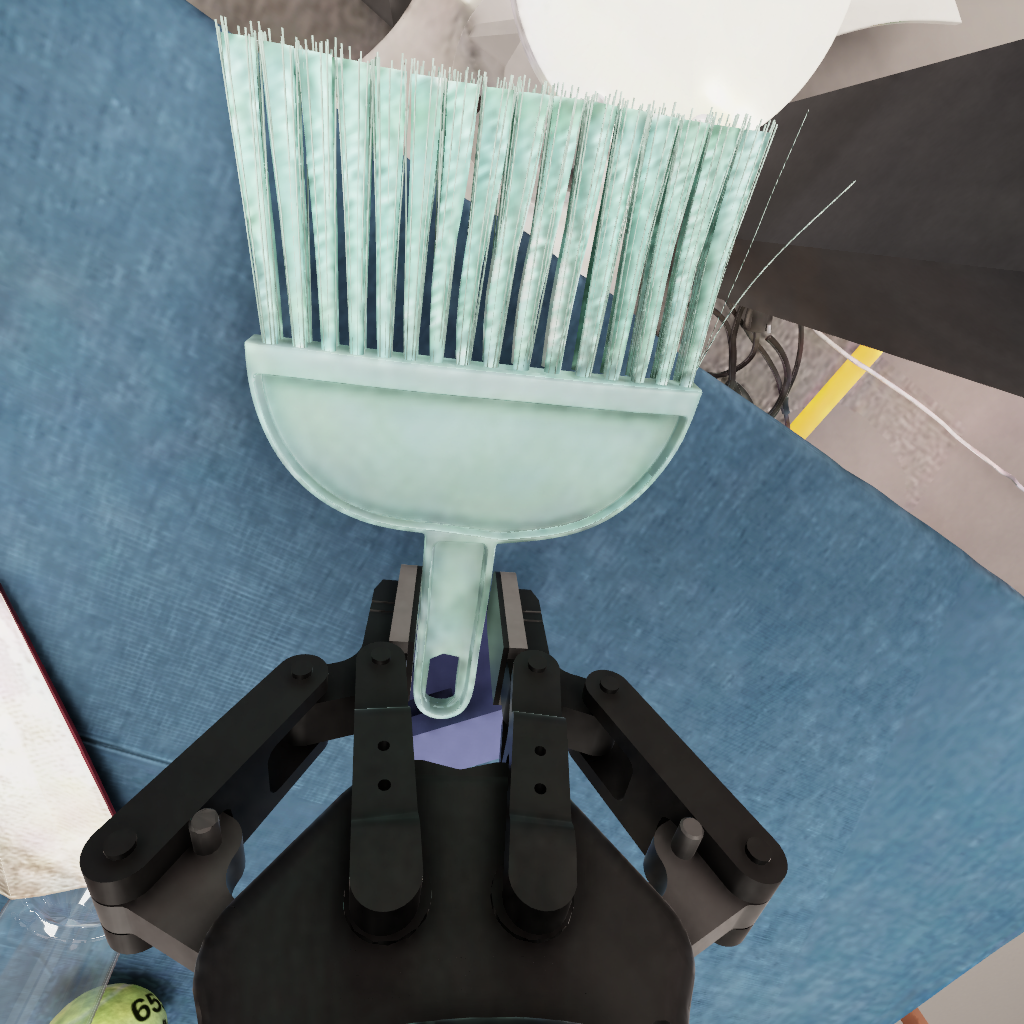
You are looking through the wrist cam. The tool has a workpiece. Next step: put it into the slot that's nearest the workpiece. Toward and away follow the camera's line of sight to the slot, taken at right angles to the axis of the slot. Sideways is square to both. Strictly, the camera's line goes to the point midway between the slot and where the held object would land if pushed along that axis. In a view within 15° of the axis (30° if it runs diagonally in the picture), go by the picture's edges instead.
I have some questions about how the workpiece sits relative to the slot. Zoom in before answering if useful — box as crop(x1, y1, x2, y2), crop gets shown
crop(210, 460, 480, 730)
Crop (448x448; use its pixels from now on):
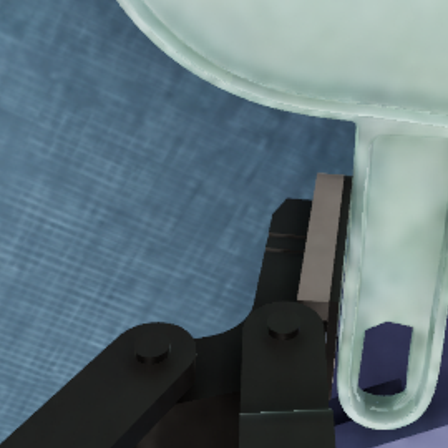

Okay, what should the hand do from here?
Tilt the workpiece's rear end 21 deg left and 10 deg to the far side, pivoting on its leading end. Twist it 2 deg counterclockwise, as seen from its rear end. Shift the workpiece 3.6 mm left and 10.0 mm to the far side. Then guide it straight in.

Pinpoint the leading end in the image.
(381, 417)

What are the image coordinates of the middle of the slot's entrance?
(357, 404)

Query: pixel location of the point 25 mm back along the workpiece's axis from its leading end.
(390, 333)

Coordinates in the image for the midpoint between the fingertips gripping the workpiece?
(408, 239)

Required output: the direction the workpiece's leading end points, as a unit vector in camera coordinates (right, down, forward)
[-0.13, 0.87, 0.48]

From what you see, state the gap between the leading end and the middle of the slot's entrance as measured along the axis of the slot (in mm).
2.0

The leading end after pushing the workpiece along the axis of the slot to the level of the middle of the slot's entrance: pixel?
(384, 423)
